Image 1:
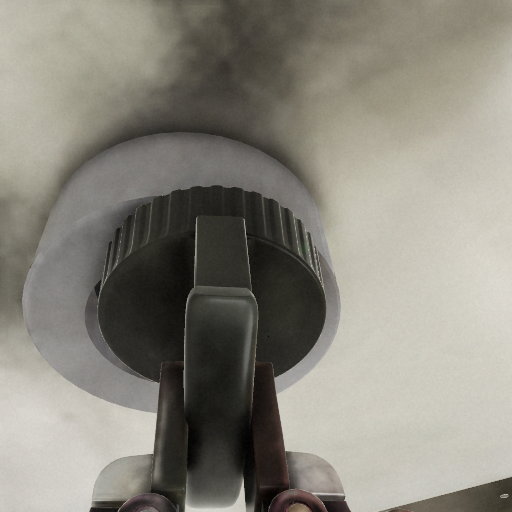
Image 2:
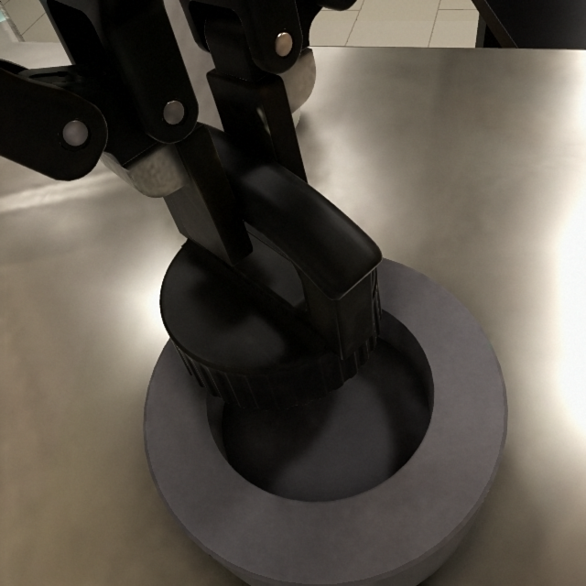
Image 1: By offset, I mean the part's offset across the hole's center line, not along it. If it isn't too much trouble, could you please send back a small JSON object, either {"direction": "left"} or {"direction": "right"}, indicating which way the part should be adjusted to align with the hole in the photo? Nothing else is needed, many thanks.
{"direction": "left"}
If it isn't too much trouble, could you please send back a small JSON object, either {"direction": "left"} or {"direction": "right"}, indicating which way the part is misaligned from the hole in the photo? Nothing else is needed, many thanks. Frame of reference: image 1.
{"direction": "right"}
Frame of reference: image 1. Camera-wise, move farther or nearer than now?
Farther
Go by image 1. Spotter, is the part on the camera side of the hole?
Yes
